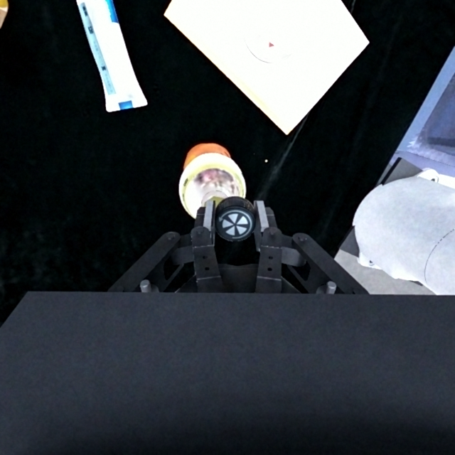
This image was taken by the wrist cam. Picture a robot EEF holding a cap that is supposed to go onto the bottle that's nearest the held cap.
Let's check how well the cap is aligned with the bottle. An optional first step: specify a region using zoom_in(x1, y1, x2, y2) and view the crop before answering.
zoom_in(170, 150, 290, 270)
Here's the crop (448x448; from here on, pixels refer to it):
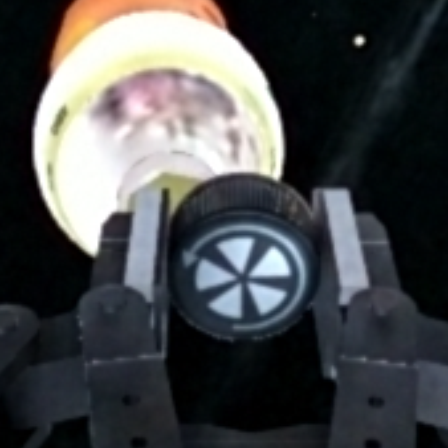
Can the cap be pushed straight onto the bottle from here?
Not yet. Swing the cap's tail end 8 degrees right and 8 degrees to the near side, pivoting on its leading end. Move the cap 0.0131 m left and 0.0047 m to the near side. Then guide it straight on.
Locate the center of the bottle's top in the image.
(173, 221)
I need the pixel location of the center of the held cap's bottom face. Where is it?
(241, 238)
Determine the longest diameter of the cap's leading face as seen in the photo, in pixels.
149 px
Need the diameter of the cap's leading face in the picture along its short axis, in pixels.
129 px
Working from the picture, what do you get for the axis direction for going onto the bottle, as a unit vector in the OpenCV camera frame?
[-0.10, -0.39, 0.92]
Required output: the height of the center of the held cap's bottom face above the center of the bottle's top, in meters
0.0091 m
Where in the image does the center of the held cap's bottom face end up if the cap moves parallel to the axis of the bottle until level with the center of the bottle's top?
(236, 224)
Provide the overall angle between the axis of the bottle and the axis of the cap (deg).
11 degrees
